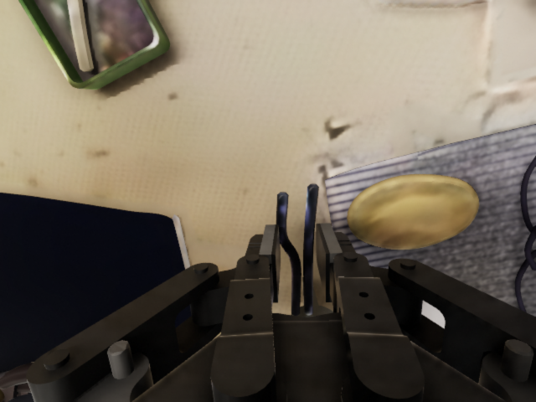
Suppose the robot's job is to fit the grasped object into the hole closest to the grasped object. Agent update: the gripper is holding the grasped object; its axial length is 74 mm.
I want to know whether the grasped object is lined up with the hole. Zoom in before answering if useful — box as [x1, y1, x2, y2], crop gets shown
[250, 240, 350, 340]
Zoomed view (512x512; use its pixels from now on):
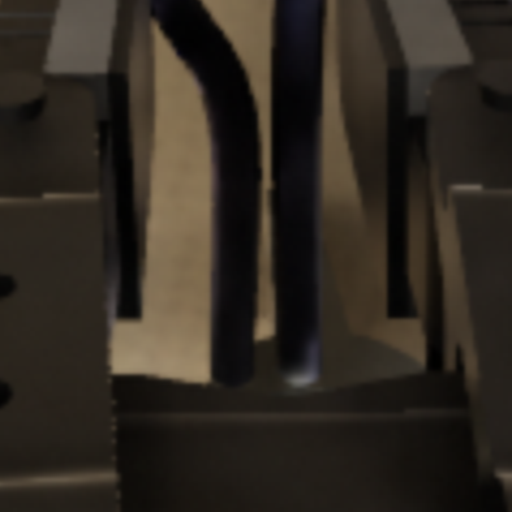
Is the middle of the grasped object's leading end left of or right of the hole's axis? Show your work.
Leading end at (265, 383), hole at (326, 407)
Gap along the axis ≈ 1.6 mm
Pushed straight in, it lands at (265, 396)
Its miss has a component of 61.2 px left
Scale that way ≈ 9.44 px/mm
Offset = 61.2 / 9.44 = 6.5 mm
So: Left
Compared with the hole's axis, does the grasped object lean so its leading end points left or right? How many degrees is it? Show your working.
Leading end at (265, 383)
30 mm back along its center line: (271, 132)
If it were straight, that would be at (262, 134)
The difference has a component of 8.6 px right
At about 9.89 px/mm, that's 8.6 / 9.89 = 0.9 mm
Its rear end leans asin(0.9 / 30) = 2° that way, so its leading end points left
So: 2 deg left
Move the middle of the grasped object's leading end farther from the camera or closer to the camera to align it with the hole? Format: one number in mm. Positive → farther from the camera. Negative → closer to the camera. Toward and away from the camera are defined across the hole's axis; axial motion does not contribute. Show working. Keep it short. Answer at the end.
Leading end at (265, 383), hole at (326, 407)
Gap along the axis ≈ 1.6 mm
Pushed straight in, it lands at (265, 396)
Its miss has a component of 9.3 px farther from the camera
Scale that way ≈ 6.21 px/mm
Offset = 9.3 / 6.21 = 1.5 mm
So: -1.5
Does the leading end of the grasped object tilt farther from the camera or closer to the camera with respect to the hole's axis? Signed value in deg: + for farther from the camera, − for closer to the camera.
-1
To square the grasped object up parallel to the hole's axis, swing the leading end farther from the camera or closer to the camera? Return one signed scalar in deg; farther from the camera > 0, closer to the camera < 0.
1
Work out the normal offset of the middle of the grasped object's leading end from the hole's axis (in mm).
6.7
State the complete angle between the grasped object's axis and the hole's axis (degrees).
2
